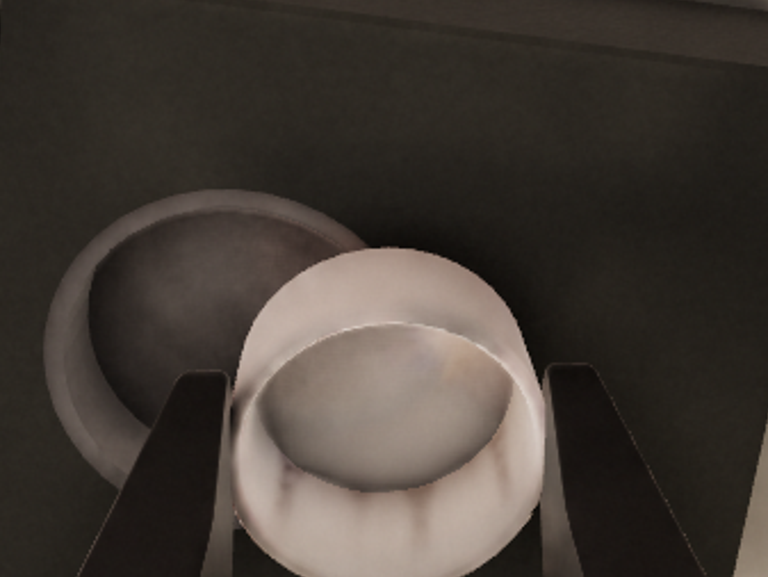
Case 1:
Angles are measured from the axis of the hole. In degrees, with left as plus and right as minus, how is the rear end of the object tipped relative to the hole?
-5.6°

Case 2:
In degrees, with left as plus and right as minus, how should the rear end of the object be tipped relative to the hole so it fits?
+5.6°

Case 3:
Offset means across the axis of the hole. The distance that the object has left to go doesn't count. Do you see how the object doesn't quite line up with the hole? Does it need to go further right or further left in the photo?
It needs to go further left.

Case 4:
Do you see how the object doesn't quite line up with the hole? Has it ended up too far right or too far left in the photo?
It's ended up too far right.

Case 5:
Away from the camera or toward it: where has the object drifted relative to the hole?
Toward it
